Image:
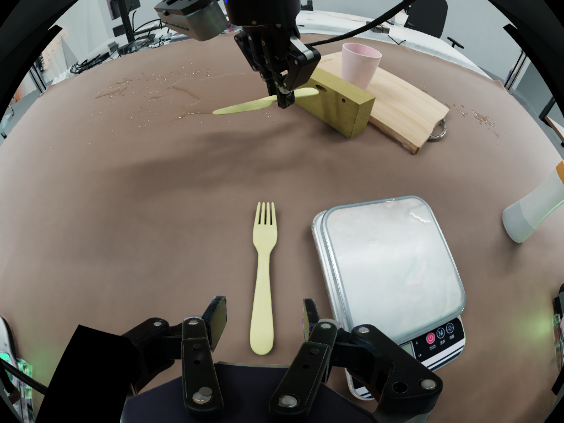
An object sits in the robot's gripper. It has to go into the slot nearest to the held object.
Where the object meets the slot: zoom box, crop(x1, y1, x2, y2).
crop(260, 50, 360, 150)
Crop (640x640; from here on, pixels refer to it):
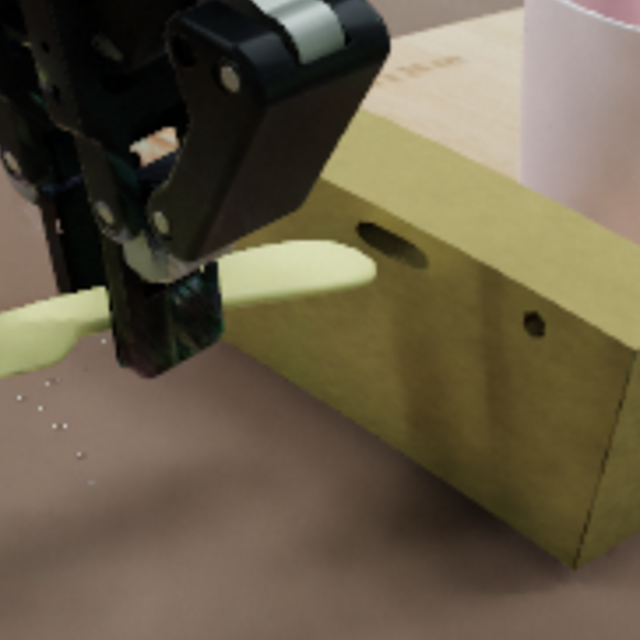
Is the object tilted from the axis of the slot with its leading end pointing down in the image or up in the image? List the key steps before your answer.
Leading end at x=361, y=258
50 mm back along its center line: x=210, y=285
If it were straight, that would be at x=207, y=317
The difference has a component of 28.9 px up in the image
At about 4.41 px/mm, that's 28.9 / 4.41 = 6.6 mm
Its back end leans asin(6.6 / 50) = 8° that way, so its leading end points down in the image
Final answer: down
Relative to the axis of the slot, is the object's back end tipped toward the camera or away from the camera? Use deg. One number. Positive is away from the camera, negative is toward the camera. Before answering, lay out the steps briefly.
If it were straight, the object would be seen about 47° from end-on
It's seen about 42° from end-on
Its back end leans 47 - 42 = 5° toward the camera, so its leading end points away from the camera
Final answer: -5
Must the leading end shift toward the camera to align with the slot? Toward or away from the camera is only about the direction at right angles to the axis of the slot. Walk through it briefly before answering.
Leading end at x=361, y=258, slot at x=391, y=245
Gap along the axis ≈ 8.6 mm
Pushed straight in, it lands at x=385, y=249
Its miss has a component of 7.5 px away from the camera
Scale that way ≈ 2.8 px/mm
Offset = 7.5 / 2.8 = 2.7 mm
Final answer: yes
